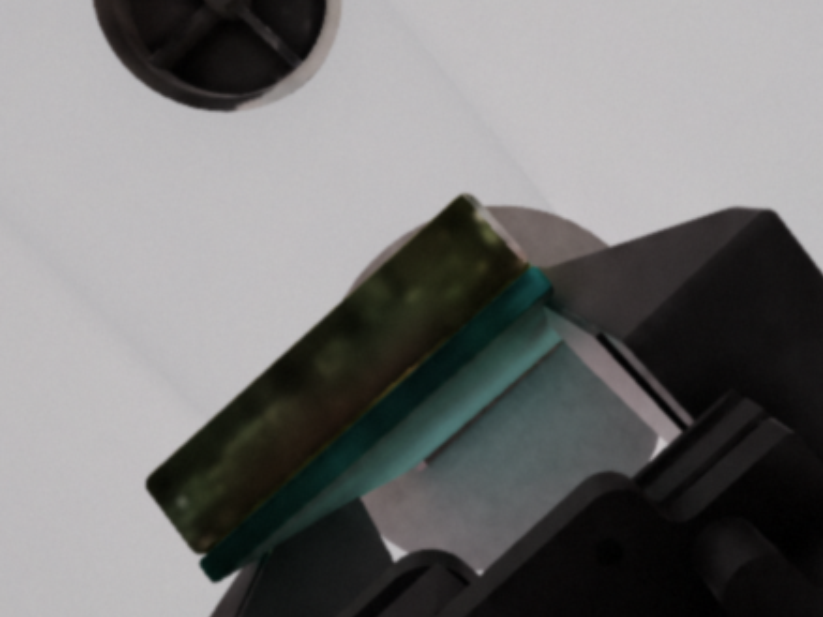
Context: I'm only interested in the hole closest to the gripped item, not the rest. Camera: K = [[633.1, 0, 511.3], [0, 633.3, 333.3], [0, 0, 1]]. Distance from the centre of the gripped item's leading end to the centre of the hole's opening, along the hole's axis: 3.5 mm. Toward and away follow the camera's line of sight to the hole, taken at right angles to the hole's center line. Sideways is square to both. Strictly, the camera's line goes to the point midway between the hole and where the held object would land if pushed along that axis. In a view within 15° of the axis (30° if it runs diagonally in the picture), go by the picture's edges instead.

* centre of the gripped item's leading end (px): [474, 374]
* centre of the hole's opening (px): [478, 376]
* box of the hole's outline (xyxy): [383, 282, 579, 472]
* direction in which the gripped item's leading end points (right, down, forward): [0.13, 0.05, 0.99]
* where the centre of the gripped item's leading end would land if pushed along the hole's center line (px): [478, 376]

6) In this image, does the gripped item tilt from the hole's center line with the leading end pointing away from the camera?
yes

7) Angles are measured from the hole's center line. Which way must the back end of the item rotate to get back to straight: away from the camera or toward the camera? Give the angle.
Away from the camera, 11°

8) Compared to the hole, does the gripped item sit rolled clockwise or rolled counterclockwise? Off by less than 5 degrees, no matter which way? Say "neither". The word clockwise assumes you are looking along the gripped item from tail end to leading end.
neither

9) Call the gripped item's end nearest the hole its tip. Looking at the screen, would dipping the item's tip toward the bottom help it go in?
Yes

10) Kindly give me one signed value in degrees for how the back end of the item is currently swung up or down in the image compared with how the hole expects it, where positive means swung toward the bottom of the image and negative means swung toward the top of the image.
+6°
